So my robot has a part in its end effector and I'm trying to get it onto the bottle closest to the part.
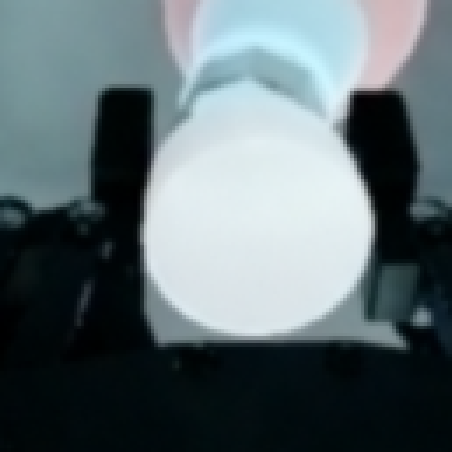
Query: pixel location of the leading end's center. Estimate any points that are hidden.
[252, 195]
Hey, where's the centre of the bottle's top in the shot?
[244, 142]
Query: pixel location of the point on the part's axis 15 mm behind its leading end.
[258, 235]
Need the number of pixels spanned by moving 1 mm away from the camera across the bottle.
5.7
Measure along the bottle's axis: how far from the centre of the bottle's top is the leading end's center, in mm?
22 mm
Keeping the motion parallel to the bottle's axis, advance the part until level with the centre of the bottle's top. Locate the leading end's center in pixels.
[269, 139]
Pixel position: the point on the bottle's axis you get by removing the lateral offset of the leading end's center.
[224, 198]
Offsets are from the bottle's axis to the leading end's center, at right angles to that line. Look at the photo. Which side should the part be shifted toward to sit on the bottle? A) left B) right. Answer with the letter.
A
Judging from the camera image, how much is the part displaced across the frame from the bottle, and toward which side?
4 mm toward the right
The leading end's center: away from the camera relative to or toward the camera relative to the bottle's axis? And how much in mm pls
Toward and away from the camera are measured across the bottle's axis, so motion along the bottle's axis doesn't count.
toward, 2 mm
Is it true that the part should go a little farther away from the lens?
Yes
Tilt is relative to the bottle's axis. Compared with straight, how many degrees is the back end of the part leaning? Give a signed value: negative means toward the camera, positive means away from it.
-6.2°
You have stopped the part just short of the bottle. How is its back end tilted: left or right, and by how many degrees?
Right, 8.5°
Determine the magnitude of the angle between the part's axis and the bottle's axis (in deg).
10.5°
